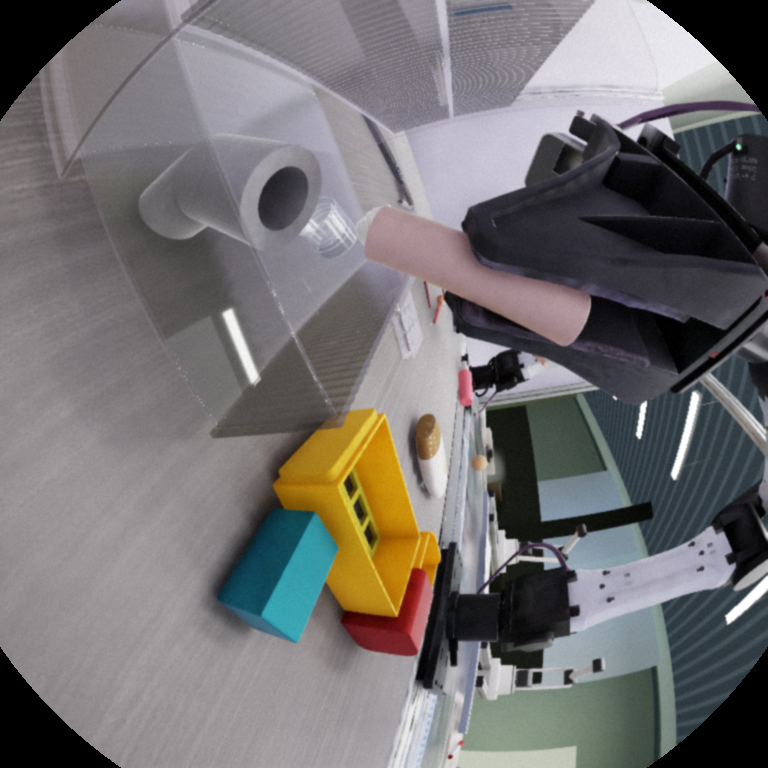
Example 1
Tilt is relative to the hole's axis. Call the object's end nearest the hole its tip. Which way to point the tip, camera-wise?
Away from the camera.

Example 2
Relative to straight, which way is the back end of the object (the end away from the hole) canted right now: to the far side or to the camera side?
Far side

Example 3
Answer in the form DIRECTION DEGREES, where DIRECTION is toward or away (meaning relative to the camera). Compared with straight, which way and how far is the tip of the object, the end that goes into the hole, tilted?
toward 6

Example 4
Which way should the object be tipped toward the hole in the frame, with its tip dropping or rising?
rising
